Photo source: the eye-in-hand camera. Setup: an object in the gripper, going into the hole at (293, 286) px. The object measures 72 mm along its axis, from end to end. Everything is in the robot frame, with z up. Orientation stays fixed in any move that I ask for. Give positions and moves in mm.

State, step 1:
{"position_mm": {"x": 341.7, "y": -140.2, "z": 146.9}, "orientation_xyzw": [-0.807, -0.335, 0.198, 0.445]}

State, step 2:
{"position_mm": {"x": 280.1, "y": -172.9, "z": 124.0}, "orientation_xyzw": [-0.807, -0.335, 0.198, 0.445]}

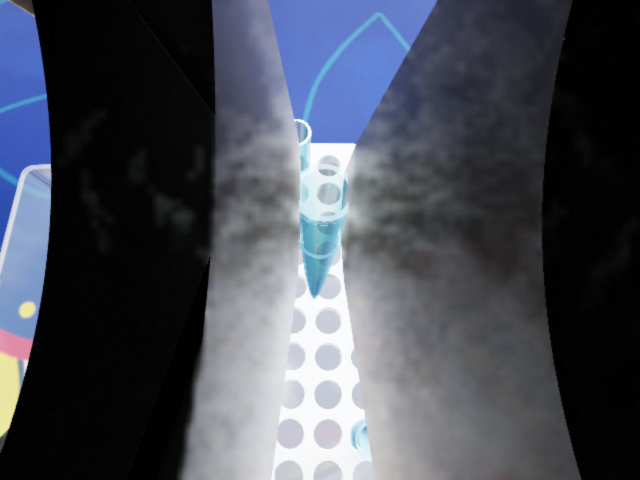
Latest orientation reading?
[-0.807, -0.335, 0.198, 0.445]
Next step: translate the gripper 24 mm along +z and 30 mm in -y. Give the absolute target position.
{"x": 280.1, "y": -202.9, "z": 148.0}
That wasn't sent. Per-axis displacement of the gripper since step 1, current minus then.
{"x": -61.6, "y": -32.7, "z": -22.9}
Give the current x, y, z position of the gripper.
{"x": 280.1, "y": -172.9, "z": 124.0}
